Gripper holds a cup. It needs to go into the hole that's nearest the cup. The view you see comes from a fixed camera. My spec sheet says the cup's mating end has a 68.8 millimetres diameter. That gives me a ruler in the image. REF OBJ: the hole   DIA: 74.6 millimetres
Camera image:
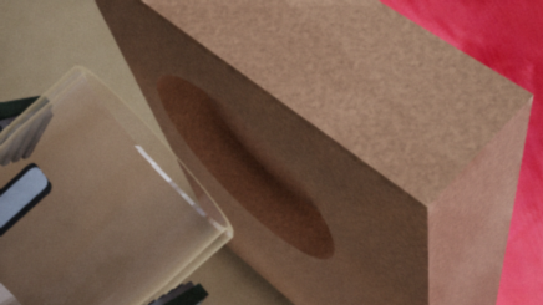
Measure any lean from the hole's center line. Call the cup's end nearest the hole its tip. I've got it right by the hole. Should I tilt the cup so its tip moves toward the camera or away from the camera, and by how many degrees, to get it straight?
Tip away from the camera, 16°

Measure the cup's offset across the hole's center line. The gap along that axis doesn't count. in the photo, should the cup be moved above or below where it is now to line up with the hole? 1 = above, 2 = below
2

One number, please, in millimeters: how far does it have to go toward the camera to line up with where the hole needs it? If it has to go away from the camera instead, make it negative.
+6.2 mm

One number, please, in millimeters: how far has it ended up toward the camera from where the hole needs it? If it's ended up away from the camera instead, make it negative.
-6.2 mm
